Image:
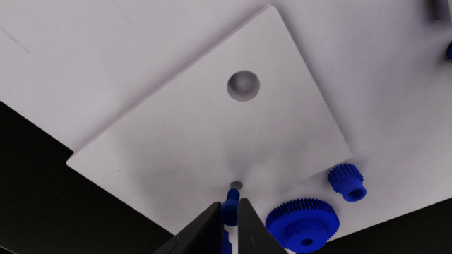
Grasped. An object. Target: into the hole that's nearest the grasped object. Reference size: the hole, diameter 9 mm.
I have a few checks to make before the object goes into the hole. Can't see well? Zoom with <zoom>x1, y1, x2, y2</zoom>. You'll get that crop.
<zoom>190, 154, 290, 254</zoom>
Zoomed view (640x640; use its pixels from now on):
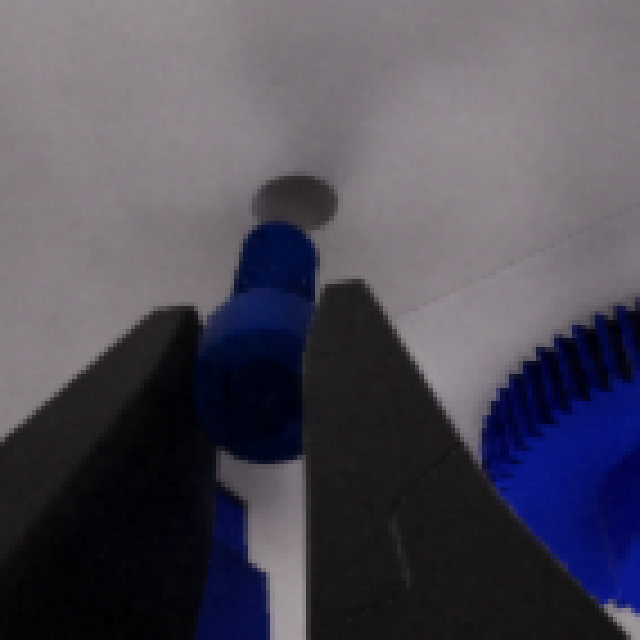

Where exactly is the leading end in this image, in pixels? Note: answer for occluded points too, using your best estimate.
(279,257)

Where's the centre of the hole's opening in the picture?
(295,206)

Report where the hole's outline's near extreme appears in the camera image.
(293,177)

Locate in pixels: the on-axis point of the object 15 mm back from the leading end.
(271,324)

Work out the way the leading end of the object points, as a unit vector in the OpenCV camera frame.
[0.09, -0.13, 0.99]

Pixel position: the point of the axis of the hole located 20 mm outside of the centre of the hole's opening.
(307,365)

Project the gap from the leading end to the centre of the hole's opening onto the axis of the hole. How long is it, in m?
0.0066 m

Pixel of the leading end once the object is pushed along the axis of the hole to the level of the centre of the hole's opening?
(276,208)

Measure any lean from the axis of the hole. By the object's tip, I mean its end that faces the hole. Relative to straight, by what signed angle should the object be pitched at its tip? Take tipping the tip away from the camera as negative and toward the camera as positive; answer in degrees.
+26.3°

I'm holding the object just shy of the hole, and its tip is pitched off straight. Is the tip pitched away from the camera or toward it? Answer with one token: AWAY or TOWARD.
AWAY

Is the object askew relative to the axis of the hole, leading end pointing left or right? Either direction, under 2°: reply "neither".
Right

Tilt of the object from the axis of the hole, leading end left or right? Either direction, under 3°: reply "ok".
Right

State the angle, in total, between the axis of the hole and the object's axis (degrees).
26.6°

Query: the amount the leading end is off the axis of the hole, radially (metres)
0.0020 m
